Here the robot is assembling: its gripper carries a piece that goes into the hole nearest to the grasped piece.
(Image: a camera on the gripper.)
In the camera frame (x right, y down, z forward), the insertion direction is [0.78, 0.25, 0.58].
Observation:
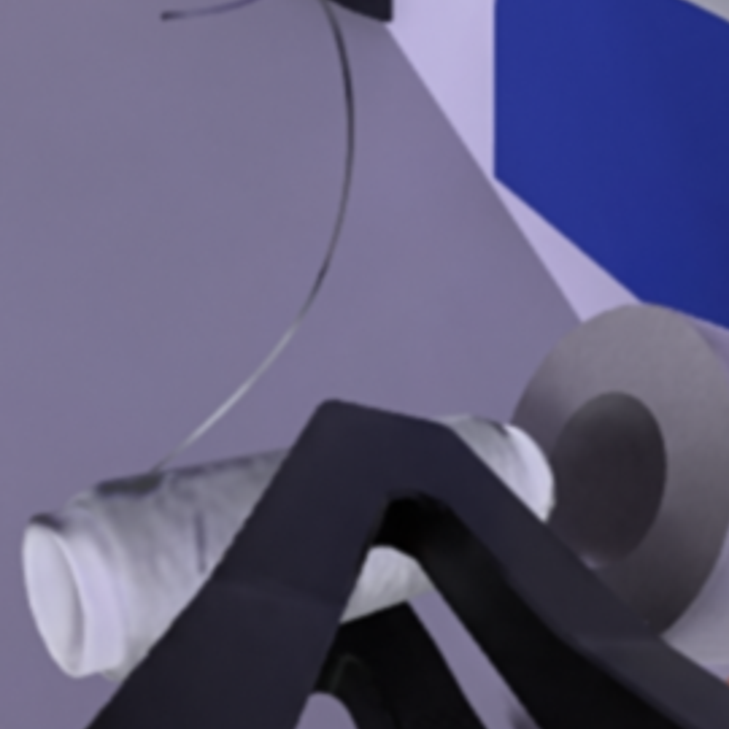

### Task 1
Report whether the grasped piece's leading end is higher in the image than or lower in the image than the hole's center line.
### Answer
Lower

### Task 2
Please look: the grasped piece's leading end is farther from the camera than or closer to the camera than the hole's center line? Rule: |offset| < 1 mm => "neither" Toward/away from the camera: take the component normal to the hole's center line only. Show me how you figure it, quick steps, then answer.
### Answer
Leading end at [509, 483], hole at [601, 479]
Gap along the axis ≈ 3.0 mm
Pushed straight in, it lands at [528, 487]
Its miss has a component of 70.2 px farther from the camera
Scale that way ≈ 5.39 px/mm
Offset = 70.2 / 5.39 = 13.0 mm
=> Farther

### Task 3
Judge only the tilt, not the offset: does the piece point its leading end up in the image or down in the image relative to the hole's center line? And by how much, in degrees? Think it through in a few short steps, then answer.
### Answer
Leading end at [509, 483]
50 mm back along its center line: [132, 581]
If it were straight, that would be at [102, 397]
The difference has a component of 163.7 px down in the image
At about 10.62 px/mm, that's 163.7 / 10.62 = 15.4 mm
Its back end leans asin(15.4 / 50) = 18° that way, so its leading end points up in the image
=> Up, 18 degrees

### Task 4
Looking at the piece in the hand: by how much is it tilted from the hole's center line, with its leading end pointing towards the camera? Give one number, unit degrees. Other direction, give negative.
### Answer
-13

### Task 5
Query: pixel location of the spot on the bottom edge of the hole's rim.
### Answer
[585, 566]

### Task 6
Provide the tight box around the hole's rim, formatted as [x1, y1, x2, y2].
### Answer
[544, 392, 666, 566]

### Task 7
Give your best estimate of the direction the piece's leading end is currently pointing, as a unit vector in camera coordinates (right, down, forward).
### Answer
[0.65, -0.06, 0.75]

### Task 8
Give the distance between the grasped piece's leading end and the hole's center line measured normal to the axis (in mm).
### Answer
13.3 mm
